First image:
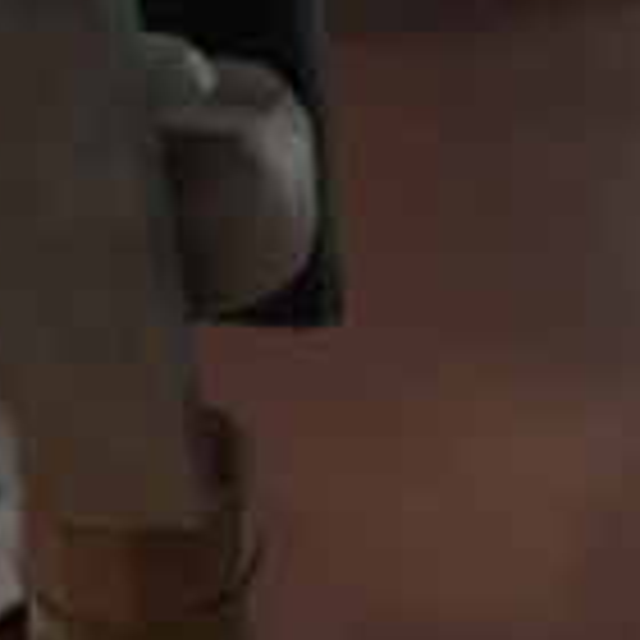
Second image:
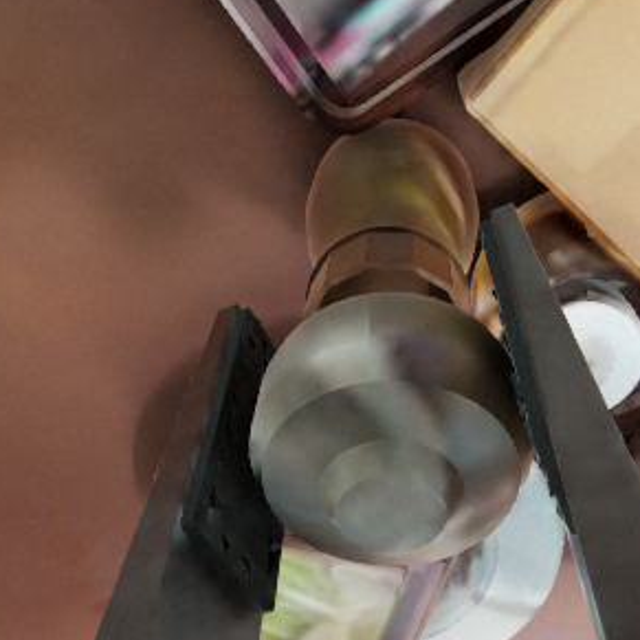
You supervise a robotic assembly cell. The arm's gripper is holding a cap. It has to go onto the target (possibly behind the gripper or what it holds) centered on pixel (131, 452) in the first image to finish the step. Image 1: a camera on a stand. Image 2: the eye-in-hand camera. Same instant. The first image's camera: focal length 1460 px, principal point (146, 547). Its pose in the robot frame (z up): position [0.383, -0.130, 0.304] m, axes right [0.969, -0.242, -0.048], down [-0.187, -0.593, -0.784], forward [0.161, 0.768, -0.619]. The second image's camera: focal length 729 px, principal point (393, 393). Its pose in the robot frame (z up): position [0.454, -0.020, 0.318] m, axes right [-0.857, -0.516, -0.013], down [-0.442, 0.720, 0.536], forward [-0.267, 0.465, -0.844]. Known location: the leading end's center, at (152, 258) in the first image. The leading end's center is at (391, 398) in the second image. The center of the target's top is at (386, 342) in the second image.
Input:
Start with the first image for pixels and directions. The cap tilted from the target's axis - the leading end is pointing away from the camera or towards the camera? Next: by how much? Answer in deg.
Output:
4 degrees towards
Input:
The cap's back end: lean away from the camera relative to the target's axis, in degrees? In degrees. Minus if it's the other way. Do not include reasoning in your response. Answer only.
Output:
4
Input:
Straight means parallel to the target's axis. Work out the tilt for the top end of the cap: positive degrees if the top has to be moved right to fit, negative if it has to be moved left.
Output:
+4°
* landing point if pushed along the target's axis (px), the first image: (163, 479)
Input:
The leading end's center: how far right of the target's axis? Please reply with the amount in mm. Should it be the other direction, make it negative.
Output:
4
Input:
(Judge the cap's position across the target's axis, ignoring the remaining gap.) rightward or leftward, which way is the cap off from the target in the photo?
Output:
rightward
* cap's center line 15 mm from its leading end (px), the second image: (391, 460)
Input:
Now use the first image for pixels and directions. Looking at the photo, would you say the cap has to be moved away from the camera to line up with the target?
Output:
Yes
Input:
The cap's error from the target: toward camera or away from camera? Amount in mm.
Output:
Toward camera, 7 mm.
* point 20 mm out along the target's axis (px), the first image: (123, 333)
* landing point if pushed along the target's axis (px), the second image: (394, 307)
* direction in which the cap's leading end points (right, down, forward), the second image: [0.00, -0.62, 0.79]
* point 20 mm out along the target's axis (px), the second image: (384, 392)
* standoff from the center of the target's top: 35 mm
